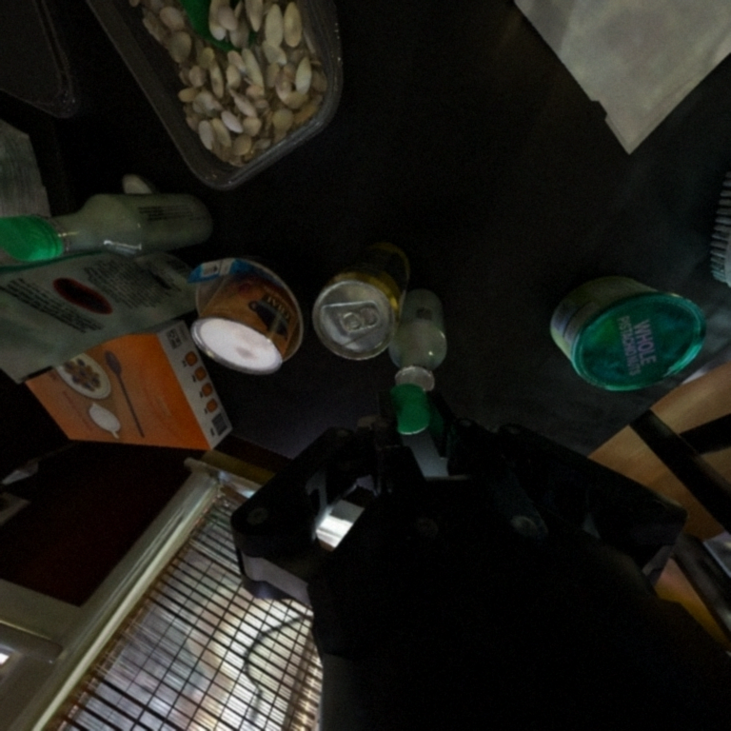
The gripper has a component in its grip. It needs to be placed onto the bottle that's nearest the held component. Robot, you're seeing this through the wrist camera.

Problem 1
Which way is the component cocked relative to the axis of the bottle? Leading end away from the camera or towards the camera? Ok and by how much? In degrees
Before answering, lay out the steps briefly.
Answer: Leading end at [405, 398]
10 mm back along its center line: [408, 409]
If it were straight, that would be at [404, 409]
The difference has a component of 0.5 px away from the camera
At about 1.3 px/mm, that's 0.5 / 1.3 = 0.4 mm
Its rear end leans asin(0.4 / 10) = 2° that way, so its leading end points towards the camera
Answer: Towards, 2°
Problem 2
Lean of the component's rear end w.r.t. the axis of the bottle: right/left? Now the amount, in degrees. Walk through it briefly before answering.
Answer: Leading end at [405, 398]
10 mm back along its center line: [408, 409]
If it were straight, that would be at [404, 409]
The difference has a component of 3.5 px right
At about 1.69 px/mm, that's 3.5 / 1.69 = 2.1 mm
Its rear end leans asin(2.1 / 10) = 12° that way, so its leading end points left
Answer: Right, 12°
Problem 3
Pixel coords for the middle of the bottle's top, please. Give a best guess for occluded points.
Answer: [413, 396]
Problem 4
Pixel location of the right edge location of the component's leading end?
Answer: [425, 398]
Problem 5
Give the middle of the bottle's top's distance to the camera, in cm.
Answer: 18.7 cm
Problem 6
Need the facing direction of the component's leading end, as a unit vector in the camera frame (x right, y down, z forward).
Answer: [-0.02, -0.55, 0.83]
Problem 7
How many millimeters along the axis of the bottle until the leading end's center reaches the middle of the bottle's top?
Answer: 4.4 mm
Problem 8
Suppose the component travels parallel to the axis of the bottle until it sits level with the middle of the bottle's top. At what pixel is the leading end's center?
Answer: [406, 394]
